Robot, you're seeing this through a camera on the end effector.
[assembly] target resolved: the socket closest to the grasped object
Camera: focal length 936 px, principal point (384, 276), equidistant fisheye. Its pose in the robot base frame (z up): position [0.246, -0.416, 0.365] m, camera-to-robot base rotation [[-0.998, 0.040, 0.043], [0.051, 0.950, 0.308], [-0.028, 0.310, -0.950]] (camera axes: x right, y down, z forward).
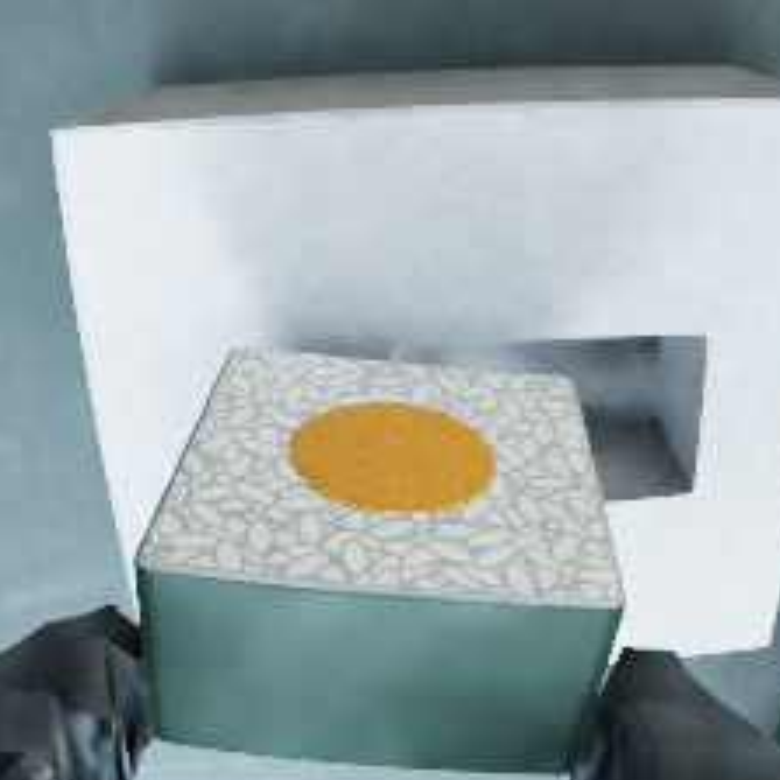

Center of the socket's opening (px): (551, 426)
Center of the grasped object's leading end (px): (394, 441)
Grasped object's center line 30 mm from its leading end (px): (379, 625)
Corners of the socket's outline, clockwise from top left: (389, 346), (708, 331), (693, 496), (398, 513)
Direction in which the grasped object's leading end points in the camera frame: [0.05, -0.37, 0.93]
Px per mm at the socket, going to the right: 7.9
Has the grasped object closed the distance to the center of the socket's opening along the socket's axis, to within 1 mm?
No
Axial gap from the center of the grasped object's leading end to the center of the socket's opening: 0.0112 m
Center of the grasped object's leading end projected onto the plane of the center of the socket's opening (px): (396, 399)
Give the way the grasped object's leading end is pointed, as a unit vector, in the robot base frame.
[-0.03, -0.07, -1.00]
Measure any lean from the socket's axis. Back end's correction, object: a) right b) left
a
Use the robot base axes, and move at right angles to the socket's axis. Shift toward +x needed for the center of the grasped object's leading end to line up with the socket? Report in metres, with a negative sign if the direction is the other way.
-0.0192
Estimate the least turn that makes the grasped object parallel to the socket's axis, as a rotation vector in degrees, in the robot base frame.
[4, -1, 0]
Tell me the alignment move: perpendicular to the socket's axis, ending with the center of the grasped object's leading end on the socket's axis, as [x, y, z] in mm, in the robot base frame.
[-19.2, 4.8, 0.0]
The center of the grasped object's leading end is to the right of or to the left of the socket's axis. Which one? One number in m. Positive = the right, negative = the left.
-0.0186
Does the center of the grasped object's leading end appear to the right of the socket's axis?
No
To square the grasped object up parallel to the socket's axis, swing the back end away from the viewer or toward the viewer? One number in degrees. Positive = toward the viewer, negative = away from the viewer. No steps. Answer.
4
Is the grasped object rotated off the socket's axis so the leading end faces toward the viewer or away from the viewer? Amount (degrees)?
Toward, 4 degrees
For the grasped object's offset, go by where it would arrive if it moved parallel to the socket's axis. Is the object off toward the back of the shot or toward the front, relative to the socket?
Toward the front
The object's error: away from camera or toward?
Toward the camera.
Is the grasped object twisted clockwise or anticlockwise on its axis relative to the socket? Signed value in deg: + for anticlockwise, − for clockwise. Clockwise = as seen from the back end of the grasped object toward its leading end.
-7
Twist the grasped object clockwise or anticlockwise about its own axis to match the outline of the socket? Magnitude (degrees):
Anticlockwise, 7 degrees
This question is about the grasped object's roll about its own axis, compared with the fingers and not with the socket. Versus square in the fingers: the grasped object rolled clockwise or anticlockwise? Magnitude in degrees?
Anticlockwise, 2 degrees
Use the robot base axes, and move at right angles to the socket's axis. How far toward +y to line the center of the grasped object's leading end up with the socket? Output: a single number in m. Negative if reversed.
0.0048
